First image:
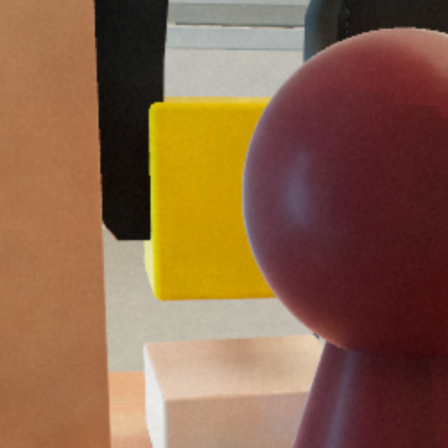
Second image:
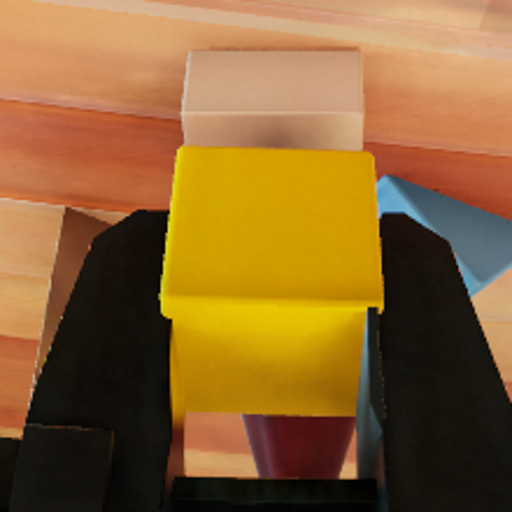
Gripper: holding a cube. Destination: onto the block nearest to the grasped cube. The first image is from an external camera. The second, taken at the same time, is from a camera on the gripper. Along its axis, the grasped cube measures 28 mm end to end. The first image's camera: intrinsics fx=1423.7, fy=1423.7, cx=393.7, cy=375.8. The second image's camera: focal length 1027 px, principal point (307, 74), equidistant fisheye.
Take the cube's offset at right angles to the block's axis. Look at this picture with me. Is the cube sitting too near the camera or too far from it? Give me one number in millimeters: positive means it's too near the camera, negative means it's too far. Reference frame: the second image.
+5 mm
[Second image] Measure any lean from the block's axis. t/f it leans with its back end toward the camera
true
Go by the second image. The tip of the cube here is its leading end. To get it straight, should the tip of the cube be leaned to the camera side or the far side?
Lean it 6° to the camera side.
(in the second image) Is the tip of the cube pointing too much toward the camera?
No
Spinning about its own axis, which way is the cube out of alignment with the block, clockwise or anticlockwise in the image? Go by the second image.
It's out clockwise.
